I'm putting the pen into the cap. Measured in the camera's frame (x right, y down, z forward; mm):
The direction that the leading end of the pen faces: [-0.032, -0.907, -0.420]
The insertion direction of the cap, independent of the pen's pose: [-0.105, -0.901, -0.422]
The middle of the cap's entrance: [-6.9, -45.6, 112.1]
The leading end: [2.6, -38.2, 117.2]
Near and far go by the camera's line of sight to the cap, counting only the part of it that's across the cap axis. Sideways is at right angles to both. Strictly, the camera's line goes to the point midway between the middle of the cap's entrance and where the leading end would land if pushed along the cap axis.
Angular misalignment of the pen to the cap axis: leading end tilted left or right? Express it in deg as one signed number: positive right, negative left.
4

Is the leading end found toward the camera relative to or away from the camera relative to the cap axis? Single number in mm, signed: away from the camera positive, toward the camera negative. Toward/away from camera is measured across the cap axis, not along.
1.3

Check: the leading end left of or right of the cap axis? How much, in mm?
8.6 mm right
